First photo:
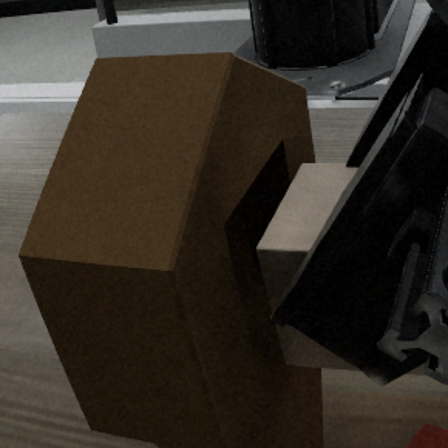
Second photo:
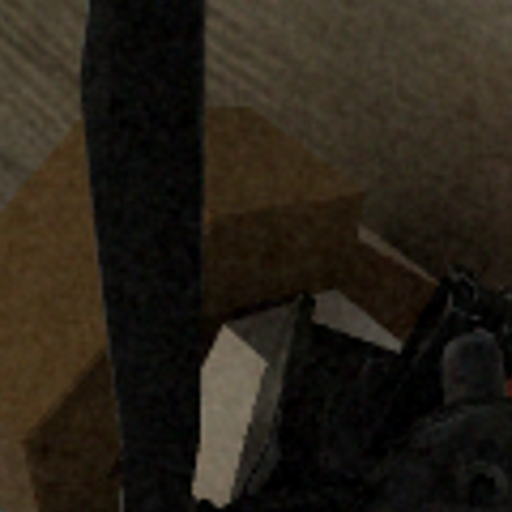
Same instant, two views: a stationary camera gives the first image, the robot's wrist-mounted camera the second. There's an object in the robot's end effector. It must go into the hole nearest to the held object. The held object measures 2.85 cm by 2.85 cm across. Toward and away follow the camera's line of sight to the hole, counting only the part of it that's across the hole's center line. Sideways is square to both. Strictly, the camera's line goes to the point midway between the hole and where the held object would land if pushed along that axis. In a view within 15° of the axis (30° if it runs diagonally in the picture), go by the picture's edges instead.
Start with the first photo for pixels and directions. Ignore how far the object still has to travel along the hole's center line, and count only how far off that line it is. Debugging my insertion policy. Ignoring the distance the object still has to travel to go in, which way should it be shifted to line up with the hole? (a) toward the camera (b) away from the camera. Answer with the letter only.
a
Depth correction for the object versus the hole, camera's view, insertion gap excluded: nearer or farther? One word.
nearer
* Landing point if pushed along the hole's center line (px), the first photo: (278, 261)
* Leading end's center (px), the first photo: (293, 262)
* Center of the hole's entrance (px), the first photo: (269, 251)
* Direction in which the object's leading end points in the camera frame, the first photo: [-0.96, 0.01, 0.27]
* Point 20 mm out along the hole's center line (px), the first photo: (373, 256)
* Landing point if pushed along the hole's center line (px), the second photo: (235, 361)
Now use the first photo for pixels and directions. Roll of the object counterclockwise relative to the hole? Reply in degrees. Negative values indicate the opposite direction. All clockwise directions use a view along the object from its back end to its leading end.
3
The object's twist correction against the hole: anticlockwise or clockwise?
The twist correction is clockwise.
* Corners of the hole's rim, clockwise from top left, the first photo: (282, 138), (304, 270), (257, 369), (223, 224)
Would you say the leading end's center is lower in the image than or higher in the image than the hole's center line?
Lower
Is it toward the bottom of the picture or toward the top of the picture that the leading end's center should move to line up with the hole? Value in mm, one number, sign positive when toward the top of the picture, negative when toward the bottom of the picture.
2.0
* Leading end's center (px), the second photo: (248, 373)
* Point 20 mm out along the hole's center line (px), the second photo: (298, 463)
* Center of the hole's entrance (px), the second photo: (208, 383)
